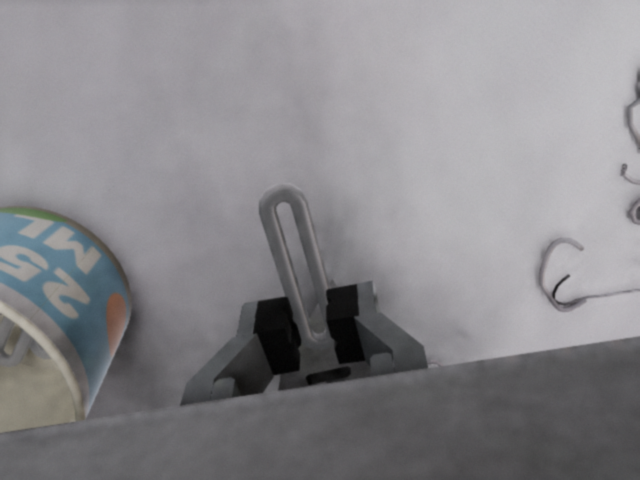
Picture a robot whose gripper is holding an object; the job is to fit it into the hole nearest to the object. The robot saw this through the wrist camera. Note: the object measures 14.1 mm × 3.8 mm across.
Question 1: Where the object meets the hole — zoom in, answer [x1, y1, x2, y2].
[210, 240, 420, 450]
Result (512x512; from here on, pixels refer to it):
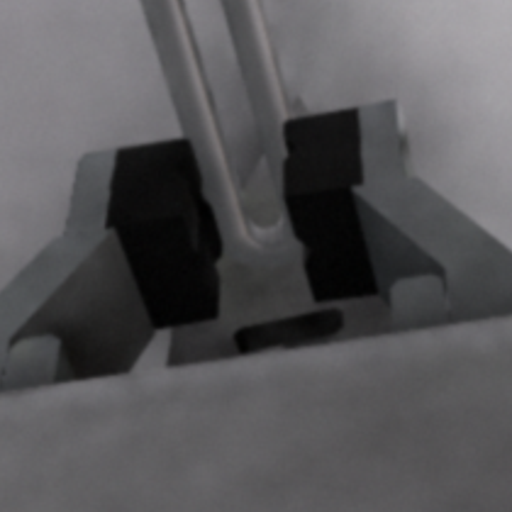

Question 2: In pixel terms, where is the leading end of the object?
(278, 260)

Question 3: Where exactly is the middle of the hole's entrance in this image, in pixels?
(287, 330)

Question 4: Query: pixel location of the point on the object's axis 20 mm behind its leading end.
(244, 144)

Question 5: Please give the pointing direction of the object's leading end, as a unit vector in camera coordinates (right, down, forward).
[0.22, 0.84, 0.49]

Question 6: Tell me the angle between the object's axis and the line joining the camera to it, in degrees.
50

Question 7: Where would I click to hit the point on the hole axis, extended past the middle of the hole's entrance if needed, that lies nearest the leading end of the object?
(270, 285)

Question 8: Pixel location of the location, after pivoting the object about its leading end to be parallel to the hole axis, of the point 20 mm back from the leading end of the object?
(234, 139)

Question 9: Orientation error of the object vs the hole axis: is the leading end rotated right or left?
Left

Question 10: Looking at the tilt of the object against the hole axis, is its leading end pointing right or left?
Left

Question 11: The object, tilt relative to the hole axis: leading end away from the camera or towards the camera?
Away

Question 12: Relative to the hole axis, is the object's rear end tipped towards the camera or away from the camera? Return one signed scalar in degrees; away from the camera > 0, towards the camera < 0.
-5

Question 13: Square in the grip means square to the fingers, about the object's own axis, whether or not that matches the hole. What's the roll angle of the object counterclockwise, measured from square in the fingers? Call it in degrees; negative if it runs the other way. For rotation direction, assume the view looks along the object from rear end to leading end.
10

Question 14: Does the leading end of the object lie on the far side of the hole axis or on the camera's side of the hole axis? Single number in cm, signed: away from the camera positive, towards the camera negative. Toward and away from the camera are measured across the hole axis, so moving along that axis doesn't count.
0.46

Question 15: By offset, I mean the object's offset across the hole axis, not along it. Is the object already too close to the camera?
No

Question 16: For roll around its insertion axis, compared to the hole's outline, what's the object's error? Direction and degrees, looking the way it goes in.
Counterclockwise 10°

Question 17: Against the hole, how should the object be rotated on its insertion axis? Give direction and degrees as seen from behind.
Clockwise 10°

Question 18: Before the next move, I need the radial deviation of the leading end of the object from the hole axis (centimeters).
0.51
